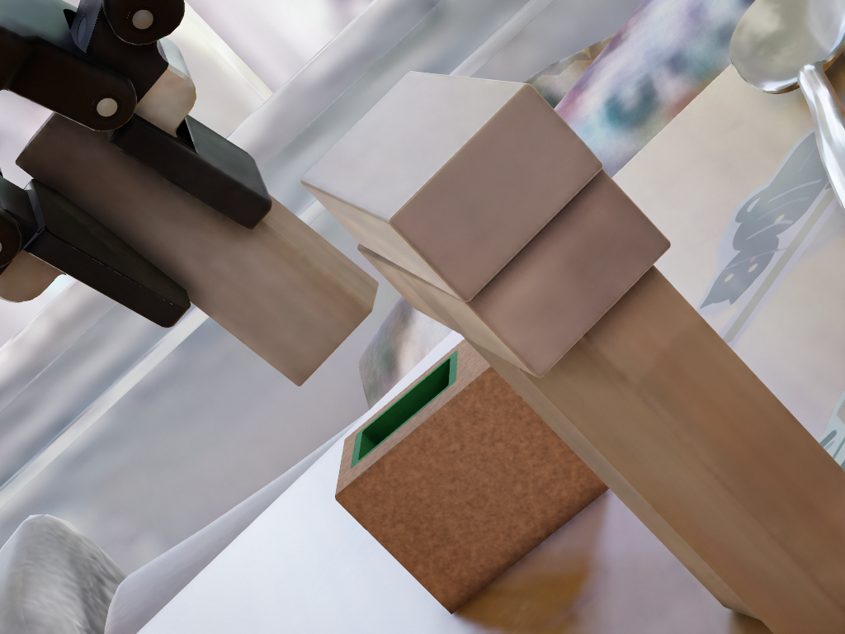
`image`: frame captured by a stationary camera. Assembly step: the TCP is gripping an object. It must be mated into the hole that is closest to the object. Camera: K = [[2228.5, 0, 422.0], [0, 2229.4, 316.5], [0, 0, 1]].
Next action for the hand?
Swing the object's rear end 7° right, pivoting on its lower end. Turn it 5° counterclockwise, as seen from its rear end. Move the object 1 mm left and 1 mm toward the camera. Then push it straight in.

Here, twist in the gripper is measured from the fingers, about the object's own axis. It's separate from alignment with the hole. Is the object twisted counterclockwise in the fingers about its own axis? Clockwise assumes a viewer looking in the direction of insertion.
no

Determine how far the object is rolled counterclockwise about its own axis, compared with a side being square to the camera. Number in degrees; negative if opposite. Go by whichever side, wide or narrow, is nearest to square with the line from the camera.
-24
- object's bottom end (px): (340,335)
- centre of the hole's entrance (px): (404,408)
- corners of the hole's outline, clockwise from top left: (362,431), (450,357), (448,385), (357,461)
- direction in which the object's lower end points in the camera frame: [0.76, 0.62, 0.22]
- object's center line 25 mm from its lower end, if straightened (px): (258,252)
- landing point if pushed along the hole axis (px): (407,403)
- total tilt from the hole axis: 7°
